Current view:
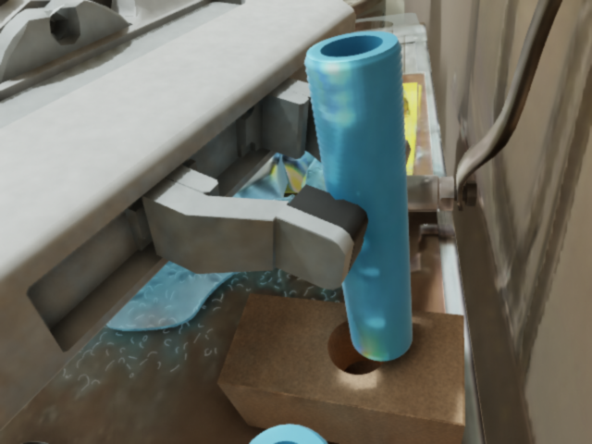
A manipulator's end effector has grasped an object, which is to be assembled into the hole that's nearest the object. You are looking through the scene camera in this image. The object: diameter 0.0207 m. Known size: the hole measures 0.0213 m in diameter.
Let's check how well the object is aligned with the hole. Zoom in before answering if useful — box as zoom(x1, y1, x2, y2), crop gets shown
zoom(310, 184, 570, 444)
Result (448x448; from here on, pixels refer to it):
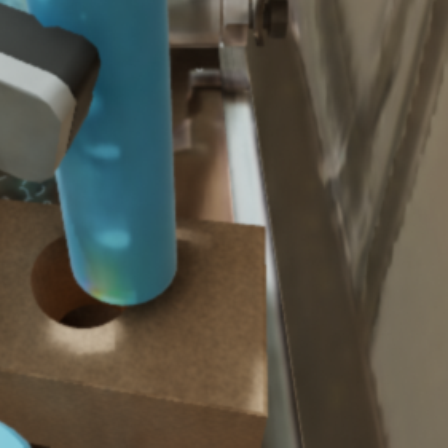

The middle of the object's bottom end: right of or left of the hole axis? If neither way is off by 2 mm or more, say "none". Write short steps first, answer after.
Lower end at (123, 261), hole at (82, 278)
Gap along the axis ≈ 3.8 mm
Pushed straight in, it lands at (124, 271)
Its miss has a component of 42.3 px right
Scale that way ≈ 4.95 px/mm
Offset = 42.3 / 4.95 = 8.5 mm
=> Right

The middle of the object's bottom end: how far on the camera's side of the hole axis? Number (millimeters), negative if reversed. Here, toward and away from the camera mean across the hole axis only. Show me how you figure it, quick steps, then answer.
Lower end at (123, 261), hole at (82, 278)
Gap along the axis ≈ 3.8 mm
Pushed straight in, it lands at (124, 271)
Its miss has a component of 2.6 px away from the camera
Scale that way ≈ 4.51 px/mm
Offset = 2.6 / 4.51 = 0.6 mm
=> -0.6

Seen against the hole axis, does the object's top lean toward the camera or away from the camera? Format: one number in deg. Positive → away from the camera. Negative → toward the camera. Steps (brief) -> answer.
If it were straight, the object would be seen about 29° from end-on
It's seen about 37° from end-on
Its top leans 37 - 29 = 8° away from the camera, so its lower end points toward the camera
=> 8
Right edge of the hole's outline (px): (135, 272)
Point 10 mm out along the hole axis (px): (78, 253)
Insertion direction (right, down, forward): [0.19, 0.69, 0.70]
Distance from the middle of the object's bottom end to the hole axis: 8.6 mm
